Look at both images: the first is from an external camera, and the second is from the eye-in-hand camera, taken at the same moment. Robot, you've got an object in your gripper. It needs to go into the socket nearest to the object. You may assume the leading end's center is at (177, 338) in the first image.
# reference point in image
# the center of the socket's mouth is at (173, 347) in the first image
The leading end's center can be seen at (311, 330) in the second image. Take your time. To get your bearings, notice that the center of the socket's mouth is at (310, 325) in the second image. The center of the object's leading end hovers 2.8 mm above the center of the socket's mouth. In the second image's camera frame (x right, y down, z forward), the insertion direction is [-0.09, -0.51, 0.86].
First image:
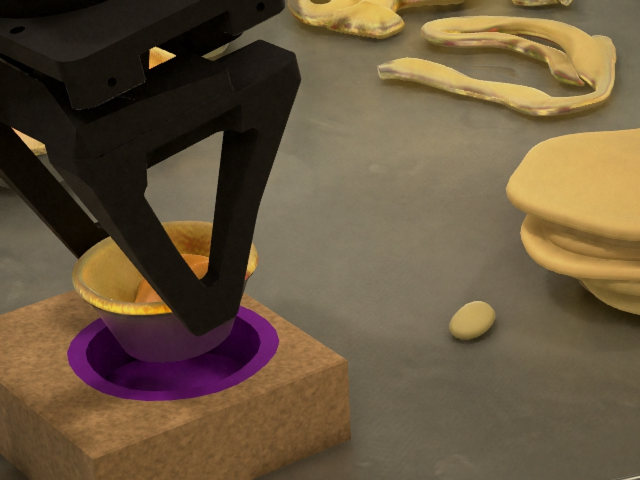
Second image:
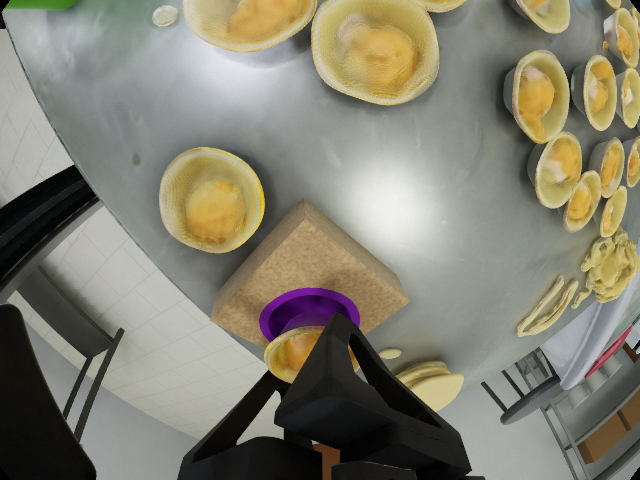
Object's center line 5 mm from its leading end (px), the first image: (174, 322)
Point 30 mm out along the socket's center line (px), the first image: (166, 253)
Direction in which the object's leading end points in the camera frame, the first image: [0.13, 0.89, 0.43]
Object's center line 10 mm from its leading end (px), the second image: (313, 343)
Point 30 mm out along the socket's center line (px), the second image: (314, 368)
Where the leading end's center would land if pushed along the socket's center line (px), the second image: (311, 327)
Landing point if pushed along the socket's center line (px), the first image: (178, 346)
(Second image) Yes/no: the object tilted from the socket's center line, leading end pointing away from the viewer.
Yes
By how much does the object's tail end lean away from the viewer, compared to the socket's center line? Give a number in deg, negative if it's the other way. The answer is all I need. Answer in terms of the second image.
-5
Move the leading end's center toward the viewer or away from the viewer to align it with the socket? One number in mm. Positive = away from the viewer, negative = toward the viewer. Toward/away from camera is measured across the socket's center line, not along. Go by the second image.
-1
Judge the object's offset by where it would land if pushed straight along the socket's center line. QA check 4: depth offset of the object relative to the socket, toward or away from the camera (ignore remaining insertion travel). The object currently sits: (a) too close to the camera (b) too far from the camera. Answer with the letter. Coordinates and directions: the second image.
b
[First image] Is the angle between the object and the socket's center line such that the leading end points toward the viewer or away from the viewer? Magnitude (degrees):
Toward, 1°
